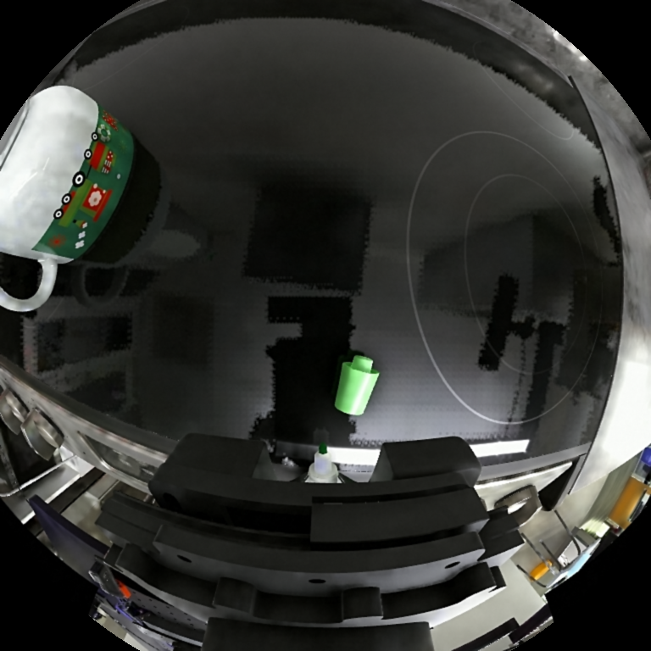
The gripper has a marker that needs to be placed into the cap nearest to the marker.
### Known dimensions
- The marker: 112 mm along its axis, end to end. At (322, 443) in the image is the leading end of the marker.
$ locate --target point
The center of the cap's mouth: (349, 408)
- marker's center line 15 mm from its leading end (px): (323, 463)
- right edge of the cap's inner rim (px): (362, 411)
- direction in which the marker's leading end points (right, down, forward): [0.00, -0.98, -0.20]
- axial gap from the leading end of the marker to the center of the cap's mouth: 20 mm
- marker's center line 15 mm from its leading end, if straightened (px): (316, 465)
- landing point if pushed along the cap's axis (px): (333, 409)

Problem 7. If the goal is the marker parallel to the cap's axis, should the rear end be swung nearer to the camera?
yes

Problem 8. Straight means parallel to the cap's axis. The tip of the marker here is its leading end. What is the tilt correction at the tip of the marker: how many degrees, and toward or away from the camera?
10° away from the camera

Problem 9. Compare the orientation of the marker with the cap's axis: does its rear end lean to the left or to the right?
right

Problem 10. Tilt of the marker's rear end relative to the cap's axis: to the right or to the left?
right

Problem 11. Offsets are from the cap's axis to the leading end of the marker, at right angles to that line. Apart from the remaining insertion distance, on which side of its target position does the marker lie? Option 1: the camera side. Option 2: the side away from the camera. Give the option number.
1

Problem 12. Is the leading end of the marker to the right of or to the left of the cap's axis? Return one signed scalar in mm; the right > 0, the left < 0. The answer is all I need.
-8

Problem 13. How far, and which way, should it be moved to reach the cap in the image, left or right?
8 mm right
